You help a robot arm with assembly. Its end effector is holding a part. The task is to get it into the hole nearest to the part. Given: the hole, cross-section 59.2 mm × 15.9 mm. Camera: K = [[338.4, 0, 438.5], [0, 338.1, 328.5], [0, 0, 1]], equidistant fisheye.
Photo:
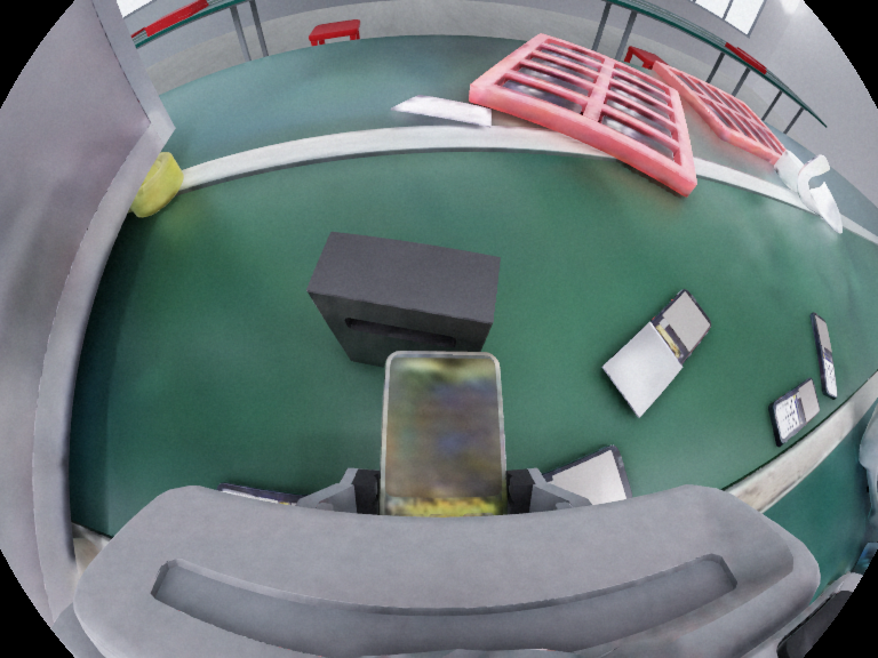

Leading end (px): (442, 354)
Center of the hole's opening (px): (399, 333)
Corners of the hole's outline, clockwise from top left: (342, 316), (457, 337), (454, 348), (349, 329)
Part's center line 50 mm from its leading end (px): (443, 454)
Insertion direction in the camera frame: [0.18, -0.90, 0.40]
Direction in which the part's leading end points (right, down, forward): [0.00, -0.88, 0.47]
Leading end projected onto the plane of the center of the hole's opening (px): (444, 340)

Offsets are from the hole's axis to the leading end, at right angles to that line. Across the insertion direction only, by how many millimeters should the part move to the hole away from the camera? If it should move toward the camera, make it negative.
+3.1 mm

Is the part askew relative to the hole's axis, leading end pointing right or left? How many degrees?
Left, 10°

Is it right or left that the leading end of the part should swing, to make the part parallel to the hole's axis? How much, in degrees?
Right, 10°

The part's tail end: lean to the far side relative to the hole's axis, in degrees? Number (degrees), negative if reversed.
-6

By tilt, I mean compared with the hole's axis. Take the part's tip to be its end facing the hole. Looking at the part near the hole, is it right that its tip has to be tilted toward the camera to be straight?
Yes
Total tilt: 11°
